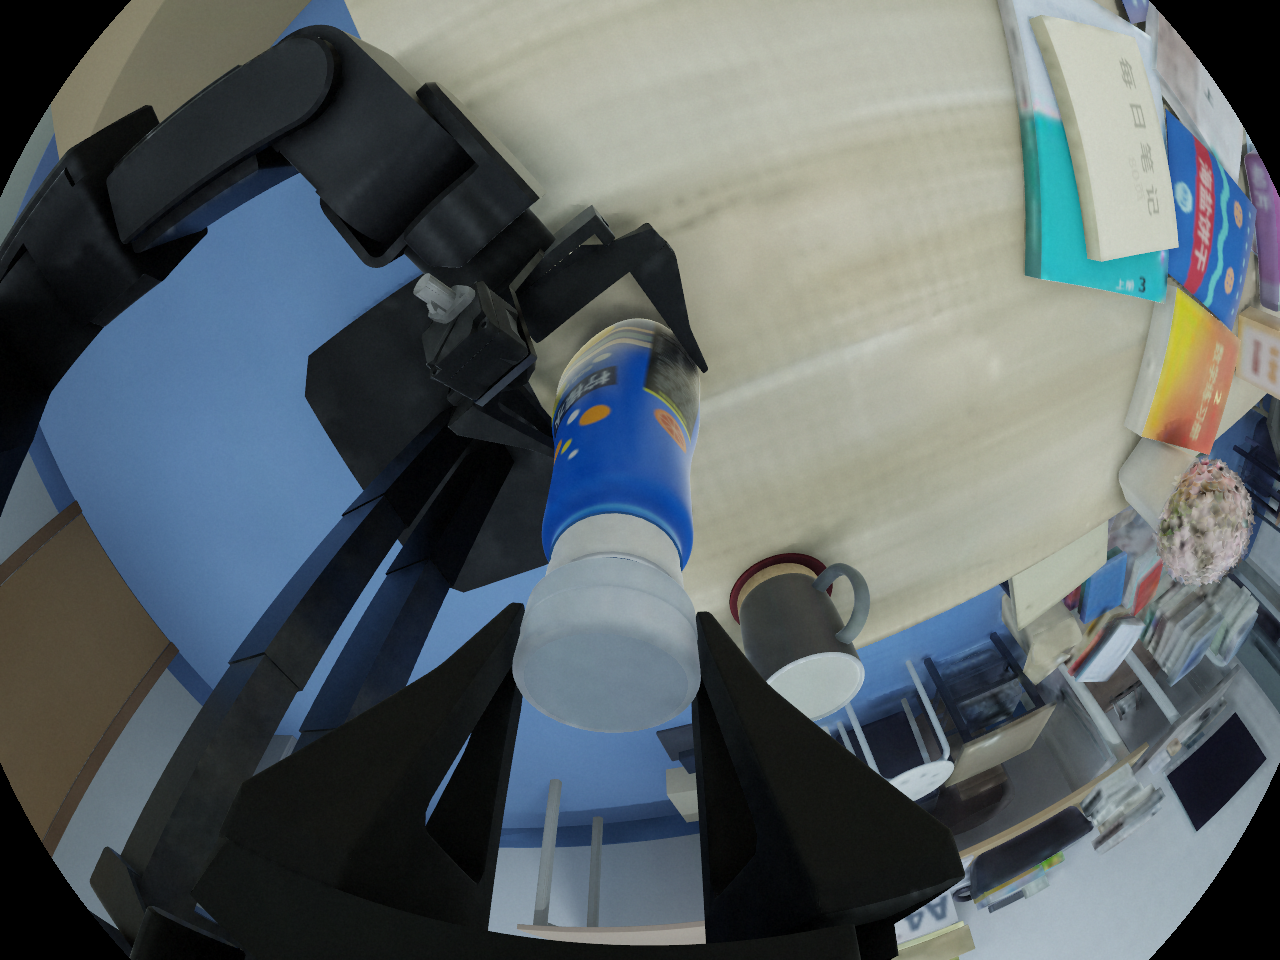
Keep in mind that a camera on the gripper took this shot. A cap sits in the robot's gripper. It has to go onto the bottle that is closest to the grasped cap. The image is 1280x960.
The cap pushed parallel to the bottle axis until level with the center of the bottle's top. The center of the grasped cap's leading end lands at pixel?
(611, 614)
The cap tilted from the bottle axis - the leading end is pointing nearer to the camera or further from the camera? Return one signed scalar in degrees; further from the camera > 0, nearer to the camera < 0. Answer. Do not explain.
-1
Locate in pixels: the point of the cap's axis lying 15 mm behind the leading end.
(606, 669)
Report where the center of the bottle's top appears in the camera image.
(612, 606)
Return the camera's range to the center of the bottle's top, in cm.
11.8 cm
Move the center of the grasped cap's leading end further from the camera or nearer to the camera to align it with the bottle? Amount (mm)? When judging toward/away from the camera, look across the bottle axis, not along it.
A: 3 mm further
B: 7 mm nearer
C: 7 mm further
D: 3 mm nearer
D
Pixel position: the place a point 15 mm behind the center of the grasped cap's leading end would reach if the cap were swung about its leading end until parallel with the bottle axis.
(607, 669)
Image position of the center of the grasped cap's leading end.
(610, 621)
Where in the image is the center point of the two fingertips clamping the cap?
(609, 627)
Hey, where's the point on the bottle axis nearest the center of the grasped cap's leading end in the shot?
(612, 614)
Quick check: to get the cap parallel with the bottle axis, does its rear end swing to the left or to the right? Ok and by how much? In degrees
1° right
